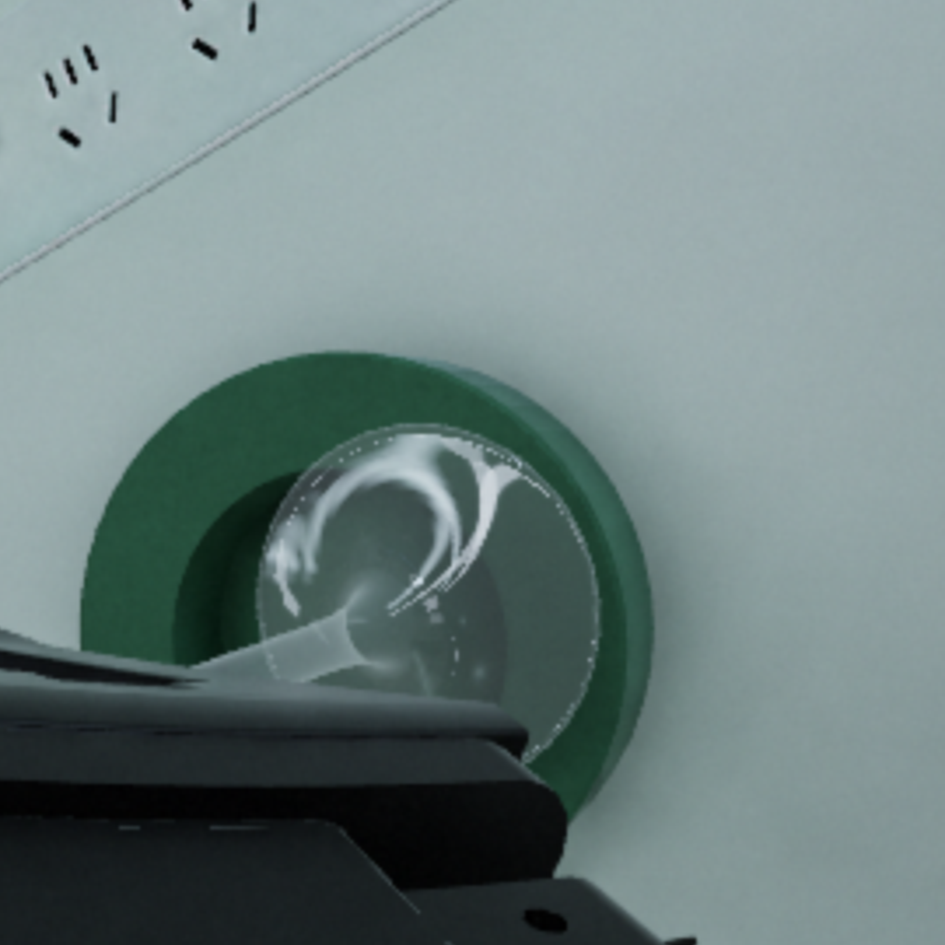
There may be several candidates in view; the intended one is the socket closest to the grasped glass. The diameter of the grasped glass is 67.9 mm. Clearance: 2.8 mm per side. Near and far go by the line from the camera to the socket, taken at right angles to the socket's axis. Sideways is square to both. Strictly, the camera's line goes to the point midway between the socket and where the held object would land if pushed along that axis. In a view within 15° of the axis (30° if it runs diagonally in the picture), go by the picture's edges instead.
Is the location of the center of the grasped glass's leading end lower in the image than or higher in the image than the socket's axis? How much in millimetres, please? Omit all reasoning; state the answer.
Higher, 0.6 mm
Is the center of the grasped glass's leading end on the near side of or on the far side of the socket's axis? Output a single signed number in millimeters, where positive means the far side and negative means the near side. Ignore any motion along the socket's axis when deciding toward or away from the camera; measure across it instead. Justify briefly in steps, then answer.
Leading end at (424, 609), socket at (332, 645)
Gap along the axis ≈ 25.7 mm
Pushed straight in, it lands at (467, 593)
Its miss has a component of 144.9 px to the near side
Scale that way ≈ 4.7 px/mm
Offset = 144.9 / 4.7 = 30.8 mm
Final answer: -30.8
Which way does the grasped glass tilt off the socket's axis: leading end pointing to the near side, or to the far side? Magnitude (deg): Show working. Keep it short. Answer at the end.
Leading end at (424, 609)
50 mm back along its center line: (277, 664)
If it were straight, that would be at (314, 648)
The difference has a component of 41.4 px to the far side
At about 6.0 px/mm, that's 41.4 / 6.0 = 6.9 mm
Its tail end leans asin(6.9 / 50) = 8° that way, so its leading end points to the near side
Final answer: Near side, 8 degrees
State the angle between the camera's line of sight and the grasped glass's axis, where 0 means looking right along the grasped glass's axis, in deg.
28 degrees
